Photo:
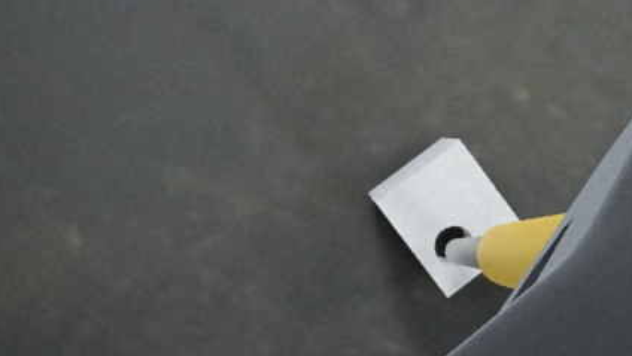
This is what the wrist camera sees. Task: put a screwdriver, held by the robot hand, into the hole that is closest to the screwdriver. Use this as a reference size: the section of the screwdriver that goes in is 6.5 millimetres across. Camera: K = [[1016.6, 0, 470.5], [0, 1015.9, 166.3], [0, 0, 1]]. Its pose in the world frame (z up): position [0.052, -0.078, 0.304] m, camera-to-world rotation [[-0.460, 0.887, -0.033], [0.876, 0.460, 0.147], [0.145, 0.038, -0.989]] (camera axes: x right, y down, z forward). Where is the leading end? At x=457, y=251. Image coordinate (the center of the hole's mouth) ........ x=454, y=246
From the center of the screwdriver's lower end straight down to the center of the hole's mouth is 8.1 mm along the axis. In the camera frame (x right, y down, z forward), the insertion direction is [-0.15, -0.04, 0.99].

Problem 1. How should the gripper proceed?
Tilt the screwdriver's back end 3° right and 7° down in the image, pivoting on its leading end. Then push it straight in.
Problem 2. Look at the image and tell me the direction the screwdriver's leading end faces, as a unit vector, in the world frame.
[0.08, 0.09, -0.99]
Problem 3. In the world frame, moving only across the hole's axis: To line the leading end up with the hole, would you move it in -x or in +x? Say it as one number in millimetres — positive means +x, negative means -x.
-1
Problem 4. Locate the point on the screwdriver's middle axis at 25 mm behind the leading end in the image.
x=466, y=252
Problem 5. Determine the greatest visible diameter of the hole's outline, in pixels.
41
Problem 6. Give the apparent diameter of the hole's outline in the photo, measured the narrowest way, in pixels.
39
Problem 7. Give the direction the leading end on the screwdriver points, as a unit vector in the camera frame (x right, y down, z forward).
[-0.10, 0.08, 0.99]
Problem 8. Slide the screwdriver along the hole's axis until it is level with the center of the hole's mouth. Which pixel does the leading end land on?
x=453, y=247
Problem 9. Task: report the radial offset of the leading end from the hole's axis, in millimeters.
1
